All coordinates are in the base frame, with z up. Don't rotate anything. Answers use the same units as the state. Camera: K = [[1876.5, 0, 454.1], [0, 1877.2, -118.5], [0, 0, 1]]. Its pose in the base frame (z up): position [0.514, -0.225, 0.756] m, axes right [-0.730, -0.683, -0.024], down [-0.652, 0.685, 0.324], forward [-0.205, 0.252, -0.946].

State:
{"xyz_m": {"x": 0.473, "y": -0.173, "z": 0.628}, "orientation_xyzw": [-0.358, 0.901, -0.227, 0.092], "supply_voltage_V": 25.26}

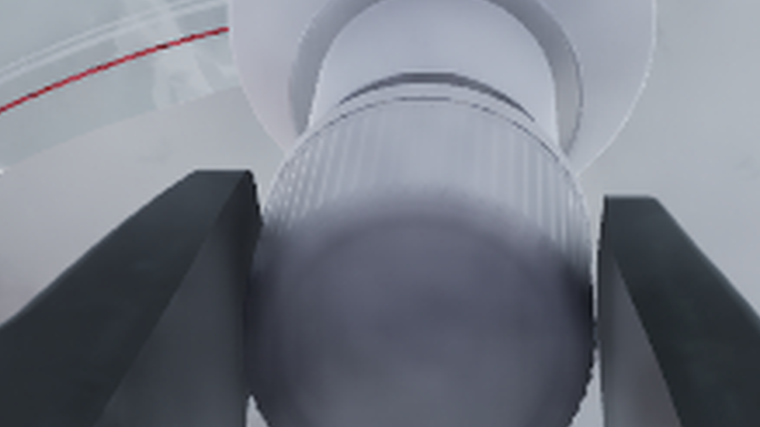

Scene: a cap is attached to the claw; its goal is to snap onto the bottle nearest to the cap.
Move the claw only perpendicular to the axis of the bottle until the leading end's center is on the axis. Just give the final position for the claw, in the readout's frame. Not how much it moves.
{"x": 0.475, "y": -0.175, "z": 0.628}
